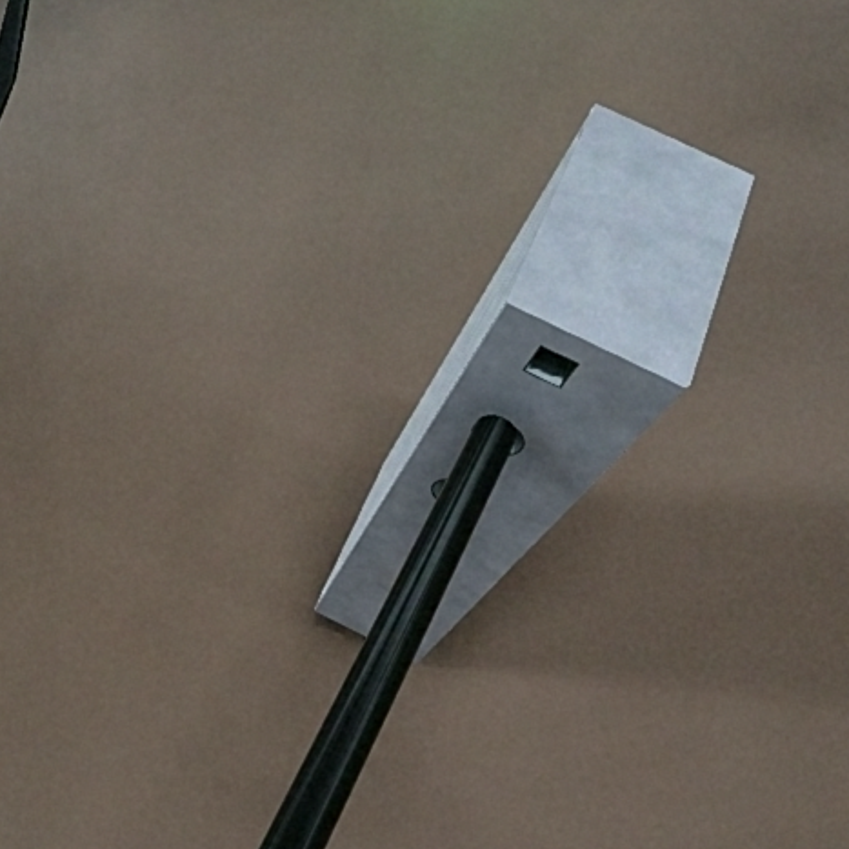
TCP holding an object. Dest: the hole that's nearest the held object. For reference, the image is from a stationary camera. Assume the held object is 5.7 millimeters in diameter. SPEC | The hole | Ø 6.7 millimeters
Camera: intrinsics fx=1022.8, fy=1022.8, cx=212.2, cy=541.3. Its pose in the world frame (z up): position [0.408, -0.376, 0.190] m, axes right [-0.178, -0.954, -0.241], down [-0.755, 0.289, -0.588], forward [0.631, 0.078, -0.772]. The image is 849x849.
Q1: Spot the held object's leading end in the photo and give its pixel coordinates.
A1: (495, 432)
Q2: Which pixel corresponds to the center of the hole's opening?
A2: (497, 437)
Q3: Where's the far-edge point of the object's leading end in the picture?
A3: (489, 446)
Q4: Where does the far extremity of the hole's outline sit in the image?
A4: (491, 452)
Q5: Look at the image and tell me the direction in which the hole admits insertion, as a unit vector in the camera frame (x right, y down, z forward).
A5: [0.43, -0.78, 0.46]
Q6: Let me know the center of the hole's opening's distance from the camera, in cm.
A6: 14.7 cm
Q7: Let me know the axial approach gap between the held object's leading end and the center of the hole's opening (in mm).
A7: 2.0 mm
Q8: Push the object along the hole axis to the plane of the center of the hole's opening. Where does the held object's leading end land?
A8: (500, 420)
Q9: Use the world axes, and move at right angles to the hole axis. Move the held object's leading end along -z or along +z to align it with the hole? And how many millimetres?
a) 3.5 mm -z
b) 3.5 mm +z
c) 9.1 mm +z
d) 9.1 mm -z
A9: a
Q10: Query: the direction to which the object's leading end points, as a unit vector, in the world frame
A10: [0.79, -0.59, -0.15]
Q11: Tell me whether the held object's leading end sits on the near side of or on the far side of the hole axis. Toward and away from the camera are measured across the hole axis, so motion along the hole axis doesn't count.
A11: Near side
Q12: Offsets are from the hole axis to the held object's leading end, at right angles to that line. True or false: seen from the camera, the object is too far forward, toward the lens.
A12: True
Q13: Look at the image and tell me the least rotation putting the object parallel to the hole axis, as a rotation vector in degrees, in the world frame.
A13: [-5, -7, 0]
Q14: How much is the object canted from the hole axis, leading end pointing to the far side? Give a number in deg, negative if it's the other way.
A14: 8
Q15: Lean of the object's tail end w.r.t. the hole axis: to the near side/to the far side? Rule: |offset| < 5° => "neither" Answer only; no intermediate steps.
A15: Near side
